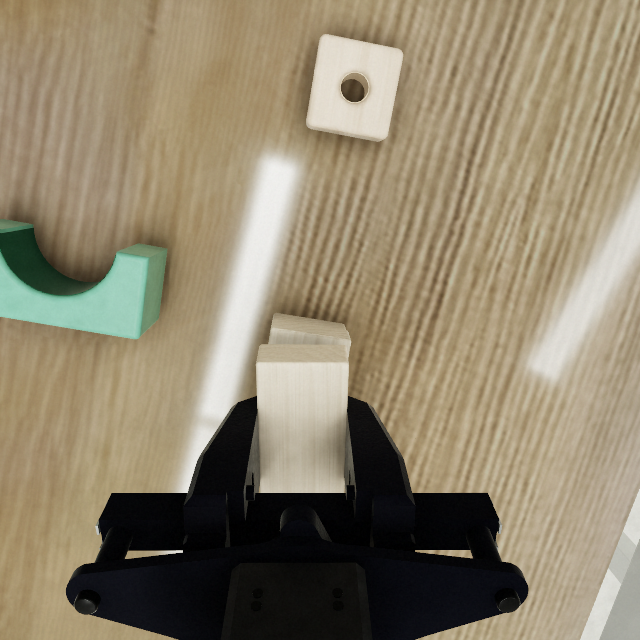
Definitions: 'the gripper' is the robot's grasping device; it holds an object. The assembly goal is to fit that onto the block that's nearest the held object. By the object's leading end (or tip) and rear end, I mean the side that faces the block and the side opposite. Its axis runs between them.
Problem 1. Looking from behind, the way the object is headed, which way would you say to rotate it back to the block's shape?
Clockwise.
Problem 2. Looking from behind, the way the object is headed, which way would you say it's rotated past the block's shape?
Counterclockwise.
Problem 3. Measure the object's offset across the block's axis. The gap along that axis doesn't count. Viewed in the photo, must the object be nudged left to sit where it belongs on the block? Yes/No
Yes
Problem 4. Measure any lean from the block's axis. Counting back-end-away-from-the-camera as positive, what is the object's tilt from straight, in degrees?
9 degrees
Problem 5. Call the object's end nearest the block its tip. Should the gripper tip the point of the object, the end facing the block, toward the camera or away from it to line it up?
Away from it
